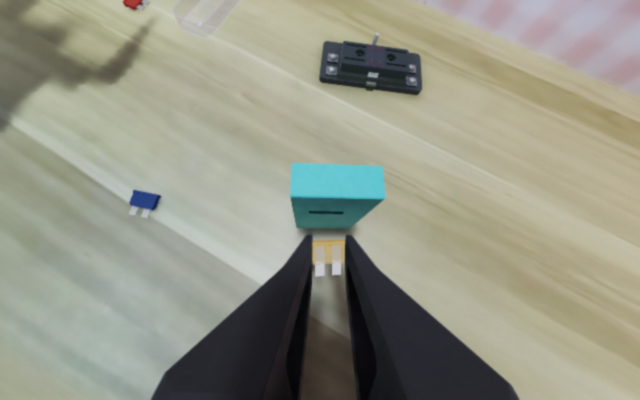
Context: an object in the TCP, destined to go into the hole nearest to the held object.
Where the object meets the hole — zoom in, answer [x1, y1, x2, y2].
[280, 190, 380, 290]
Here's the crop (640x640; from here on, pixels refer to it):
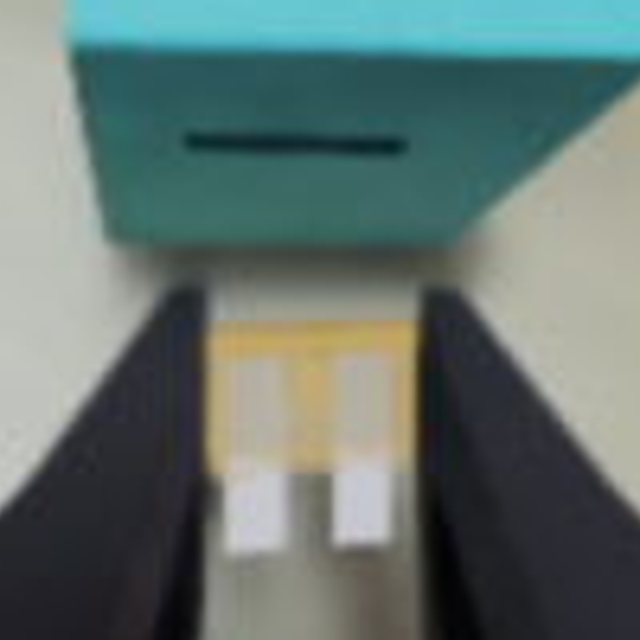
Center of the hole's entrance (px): (297, 144)
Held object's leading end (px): (309, 325)
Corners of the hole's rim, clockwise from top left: (185, 134), (414, 139), (403, 154), (184, 149)
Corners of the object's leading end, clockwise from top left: (193, 324), (407, 316), (426, 326), (204, 335)
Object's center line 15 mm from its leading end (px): (308, 509)
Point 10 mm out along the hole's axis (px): (298, 261)
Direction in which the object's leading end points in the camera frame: [0.01, -1.00, 0.00]
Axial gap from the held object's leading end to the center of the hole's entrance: 15.3 mm
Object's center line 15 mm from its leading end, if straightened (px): (311, 519)
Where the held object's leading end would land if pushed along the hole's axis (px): (308, 143)

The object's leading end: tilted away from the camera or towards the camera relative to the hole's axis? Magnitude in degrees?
Towards, 17°

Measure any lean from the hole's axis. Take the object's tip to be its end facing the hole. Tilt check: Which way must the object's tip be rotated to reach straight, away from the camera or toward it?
The tip must be rotated 17° away from the camera.

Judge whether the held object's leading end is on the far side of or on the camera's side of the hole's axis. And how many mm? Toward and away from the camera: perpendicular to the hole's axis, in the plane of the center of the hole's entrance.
Hard to tell from this view: probably between 7.0 mm to the camera's side and 3.0 mm to the far side. I'd look again from closer, or from another side.

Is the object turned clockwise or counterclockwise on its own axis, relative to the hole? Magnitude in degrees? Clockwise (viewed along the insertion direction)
Clockwise, 9°

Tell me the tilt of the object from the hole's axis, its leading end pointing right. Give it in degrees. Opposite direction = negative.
+1
